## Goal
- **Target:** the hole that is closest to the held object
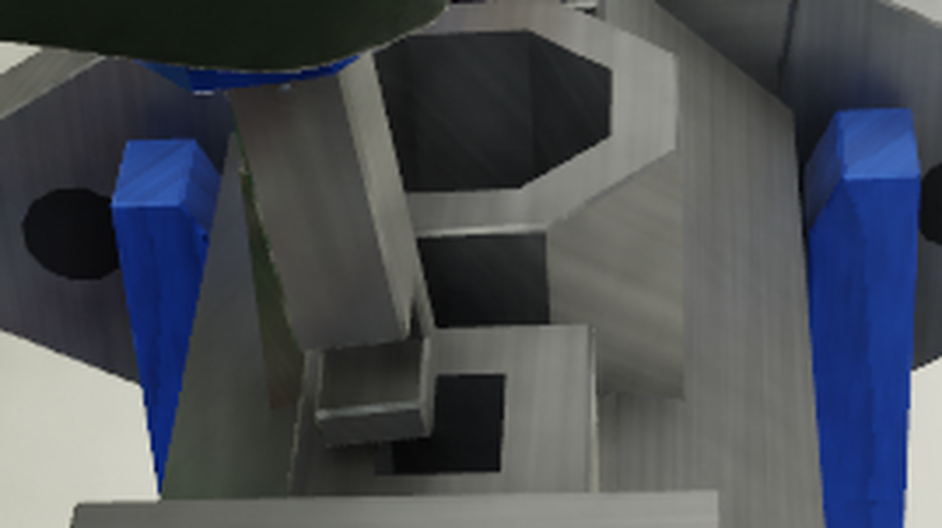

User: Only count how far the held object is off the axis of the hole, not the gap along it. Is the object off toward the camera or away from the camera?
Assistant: away from the camera
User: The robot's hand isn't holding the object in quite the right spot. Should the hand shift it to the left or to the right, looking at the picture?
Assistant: It should shift it to the right.
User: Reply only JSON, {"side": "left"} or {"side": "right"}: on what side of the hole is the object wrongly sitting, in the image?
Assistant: {"side": "left"}
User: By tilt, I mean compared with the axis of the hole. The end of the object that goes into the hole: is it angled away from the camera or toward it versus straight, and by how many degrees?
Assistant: Away from the camera, 3°
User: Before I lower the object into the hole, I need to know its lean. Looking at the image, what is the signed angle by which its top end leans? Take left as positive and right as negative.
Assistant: 6°
